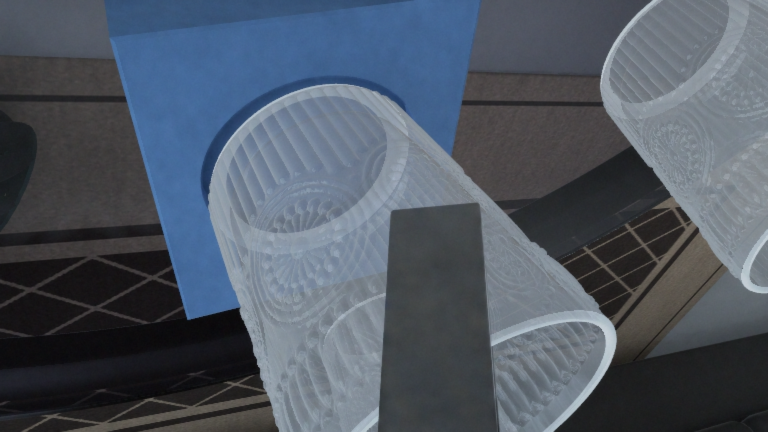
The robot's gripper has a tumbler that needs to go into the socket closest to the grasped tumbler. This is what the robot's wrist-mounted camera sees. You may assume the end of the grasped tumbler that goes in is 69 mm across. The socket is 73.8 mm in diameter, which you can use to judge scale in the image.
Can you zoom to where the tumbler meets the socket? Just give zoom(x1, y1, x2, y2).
zoom(90, 0, 500, 410)
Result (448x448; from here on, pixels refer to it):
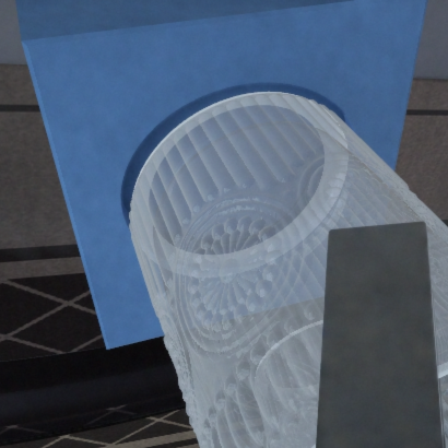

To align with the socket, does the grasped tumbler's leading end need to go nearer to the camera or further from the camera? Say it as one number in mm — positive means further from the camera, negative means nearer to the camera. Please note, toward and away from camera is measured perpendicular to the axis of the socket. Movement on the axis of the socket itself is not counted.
7.2

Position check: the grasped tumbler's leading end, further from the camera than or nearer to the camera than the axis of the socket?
Nearer

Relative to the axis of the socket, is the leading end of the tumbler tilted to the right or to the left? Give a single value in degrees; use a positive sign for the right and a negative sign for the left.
-7

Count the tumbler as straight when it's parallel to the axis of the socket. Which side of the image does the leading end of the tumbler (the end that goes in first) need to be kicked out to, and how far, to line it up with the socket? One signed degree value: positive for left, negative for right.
-7°

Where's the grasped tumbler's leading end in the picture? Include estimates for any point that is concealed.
x=240, y=185

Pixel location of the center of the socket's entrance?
x=245, y=186

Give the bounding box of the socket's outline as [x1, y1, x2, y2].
[121, 82, 358, 268]

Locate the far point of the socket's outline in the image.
x=274, y=256

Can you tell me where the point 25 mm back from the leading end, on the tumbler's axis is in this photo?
x=276, y=242

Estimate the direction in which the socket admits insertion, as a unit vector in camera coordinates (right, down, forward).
[-0.34, -0.71, 0.62]

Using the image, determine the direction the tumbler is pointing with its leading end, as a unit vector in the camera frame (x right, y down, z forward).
[-0.45, -0.66, 0.61]

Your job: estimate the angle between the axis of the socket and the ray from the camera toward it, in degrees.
45°

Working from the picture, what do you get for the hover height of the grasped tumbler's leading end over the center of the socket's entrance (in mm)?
6.0 mm

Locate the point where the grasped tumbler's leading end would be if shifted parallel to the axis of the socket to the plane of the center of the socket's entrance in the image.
x=235, y=171
